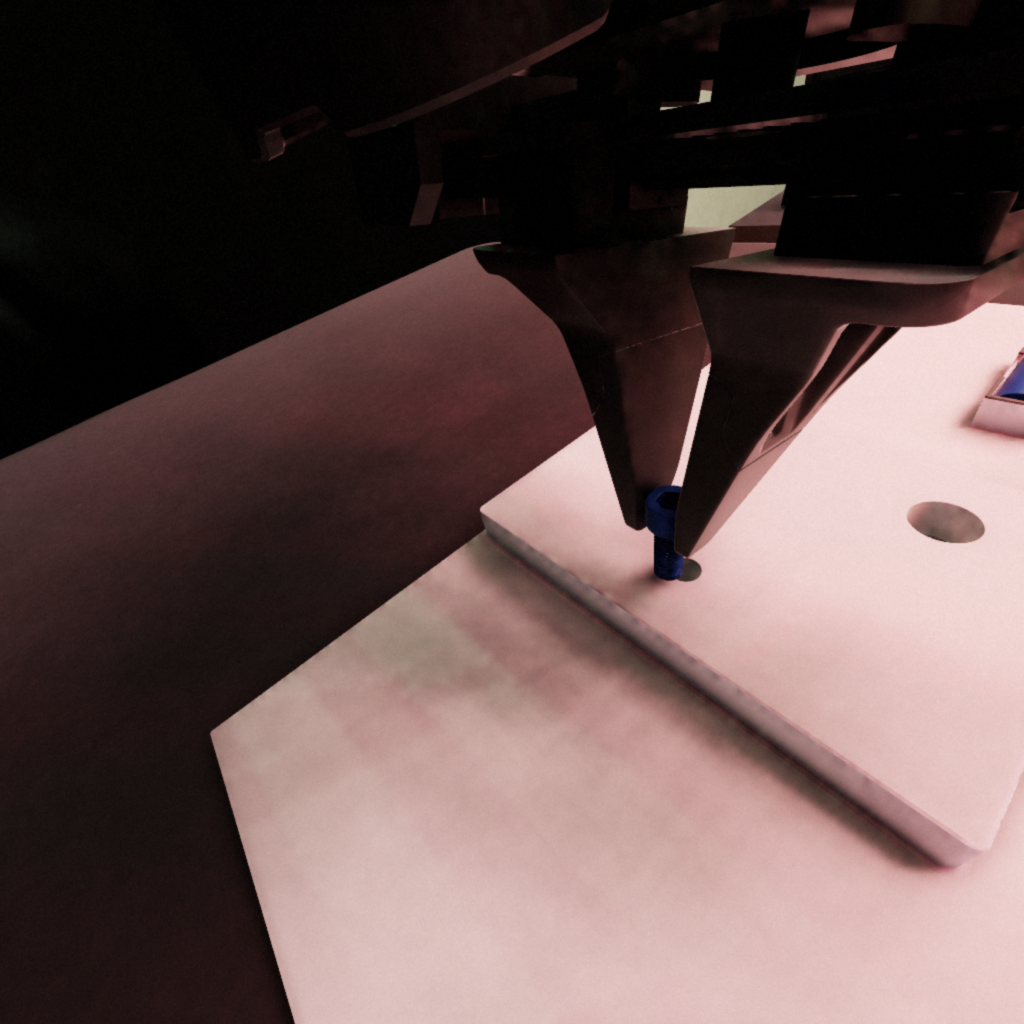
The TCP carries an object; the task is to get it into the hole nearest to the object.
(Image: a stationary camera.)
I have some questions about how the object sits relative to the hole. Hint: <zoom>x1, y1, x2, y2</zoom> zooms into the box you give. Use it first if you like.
<zoom>610, 510, 730, 630</zoom>
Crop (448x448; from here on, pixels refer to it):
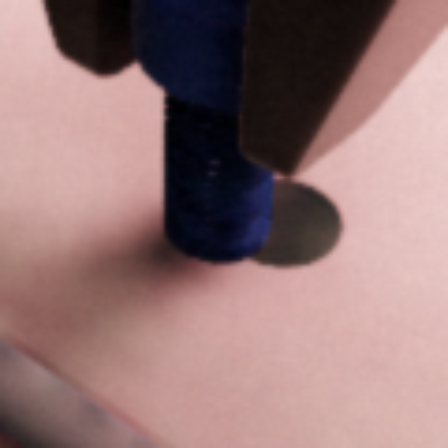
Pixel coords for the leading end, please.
(216, 228)
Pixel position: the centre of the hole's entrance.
(279, 220)
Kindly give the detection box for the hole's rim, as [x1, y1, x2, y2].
[220, 178, 340, 265]
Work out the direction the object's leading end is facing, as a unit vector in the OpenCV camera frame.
[0.19, 0.72, 0.66]
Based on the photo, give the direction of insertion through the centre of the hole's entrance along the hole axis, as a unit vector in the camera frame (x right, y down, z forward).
[0.20, 0.73, 0.65]
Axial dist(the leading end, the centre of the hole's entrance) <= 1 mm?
Yes
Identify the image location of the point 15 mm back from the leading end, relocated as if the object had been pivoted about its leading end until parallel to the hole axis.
(219, 97)
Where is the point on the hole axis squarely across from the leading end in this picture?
(279, 220)
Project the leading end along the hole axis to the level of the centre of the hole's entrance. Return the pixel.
(216, 229)
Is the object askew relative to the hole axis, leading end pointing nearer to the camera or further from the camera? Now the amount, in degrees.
0°
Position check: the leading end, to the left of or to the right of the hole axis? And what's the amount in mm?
5 mm left
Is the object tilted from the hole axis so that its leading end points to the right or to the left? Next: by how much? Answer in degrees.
1° left
